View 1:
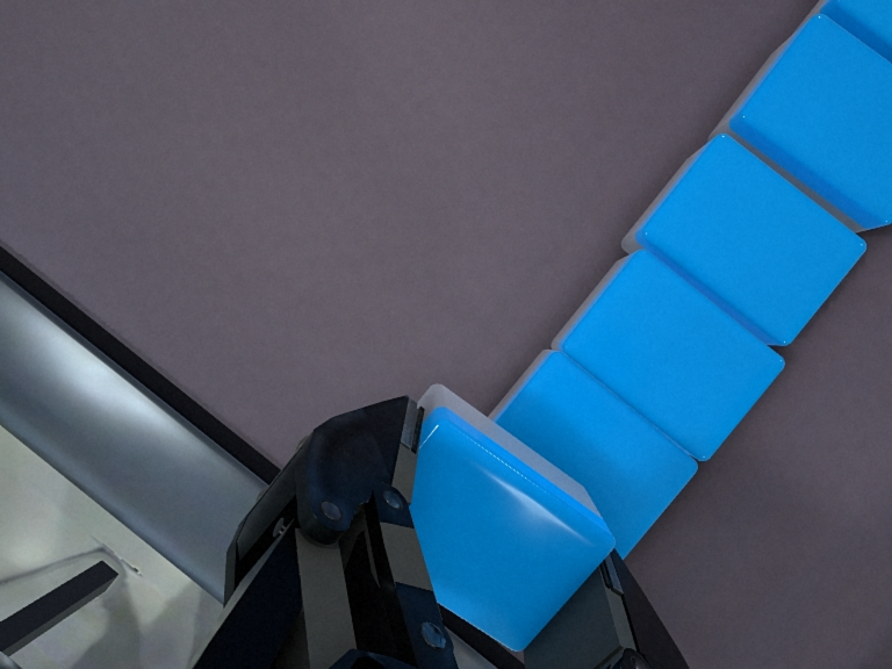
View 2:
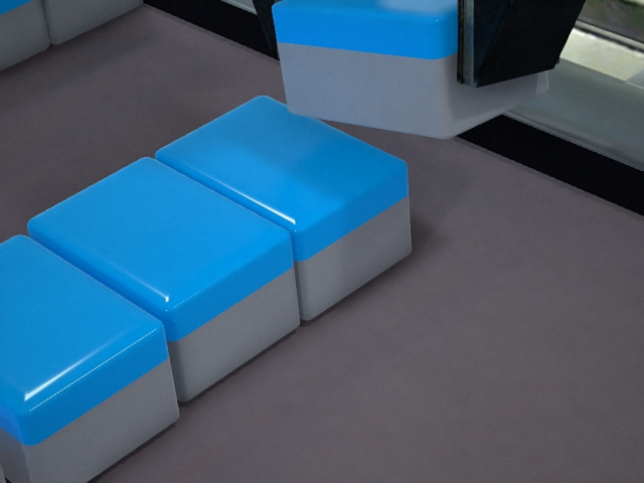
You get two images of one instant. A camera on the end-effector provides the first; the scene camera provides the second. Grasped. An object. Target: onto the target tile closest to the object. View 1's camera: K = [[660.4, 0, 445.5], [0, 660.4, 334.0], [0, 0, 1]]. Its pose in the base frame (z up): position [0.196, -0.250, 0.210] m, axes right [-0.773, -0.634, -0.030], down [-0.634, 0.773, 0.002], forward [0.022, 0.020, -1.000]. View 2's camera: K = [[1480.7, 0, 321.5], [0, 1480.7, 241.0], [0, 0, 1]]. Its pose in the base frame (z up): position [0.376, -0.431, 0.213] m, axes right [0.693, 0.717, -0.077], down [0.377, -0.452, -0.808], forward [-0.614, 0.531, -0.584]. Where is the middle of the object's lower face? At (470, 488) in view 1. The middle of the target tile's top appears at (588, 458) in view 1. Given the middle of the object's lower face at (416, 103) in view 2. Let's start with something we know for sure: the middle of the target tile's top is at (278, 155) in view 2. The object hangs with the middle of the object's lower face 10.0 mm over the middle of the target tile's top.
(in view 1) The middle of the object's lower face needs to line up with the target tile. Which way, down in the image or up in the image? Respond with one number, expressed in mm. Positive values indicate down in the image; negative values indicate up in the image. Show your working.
Leading end at (470, 488), target tile at (588, 458)
Gap along the axis ≈ 10.0 mm
Pushed straight on, it lands at (470, 479)
Its miss has a component of 22.2 px down in the image
Scale that way ≈ 3.63 px/mm
Offset = 22.2 / 3.63 = 6.1 mm
Final answer: -6.1
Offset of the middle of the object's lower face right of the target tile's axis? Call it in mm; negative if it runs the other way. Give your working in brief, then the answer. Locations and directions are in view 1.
Leading end at (470, 488), target tile at (588, 458)
Gap along the axis ≈ 10.0 mm
Pushed straight on, it lands at (470, 479)
Its miss has a component of 118.1 px left
Scale that way ≈ 3.65 px/mm
Offset = 118.1 / 3.65 = 32.4 mm
Final answer: -32.4
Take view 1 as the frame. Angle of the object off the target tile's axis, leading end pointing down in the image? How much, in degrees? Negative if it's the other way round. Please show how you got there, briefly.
Leading end at (470, 488)
20 mm back along its center line: (479, 527)
If it were straight, that would be at (471, 508)
The difference has a component of 20.1 px down in the image
At about 4.33 px/mm, that's 20.1 / 4.33 = 4.6 mm
Its back end leans asin(4.6 / 20) = 13° that way, so its leading end points up in the image
Final answer: -13
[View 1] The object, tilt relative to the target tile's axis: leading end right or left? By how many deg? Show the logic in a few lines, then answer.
Leading end at (470, 488)
20 mm back along its center line: (479, 527)
If it were straight, that would be at (471, 508)
The difference has a component of 8.4 px right
At about 4.33 px/mm, that's 8.4 / 4.33 = 1.9 mm
Its back end leans asin(1.9 / 20) = 5° that way, so its leading end points left
Final answer: Left, 5°
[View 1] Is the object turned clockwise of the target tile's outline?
No.
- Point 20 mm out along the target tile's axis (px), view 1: (603, 473)
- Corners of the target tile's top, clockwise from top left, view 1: (558, 347), (703, 466), (618, 568), (473, 449)
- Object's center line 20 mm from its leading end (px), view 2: (405, 19)
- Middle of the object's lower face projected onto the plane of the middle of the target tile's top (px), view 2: (417, 140)
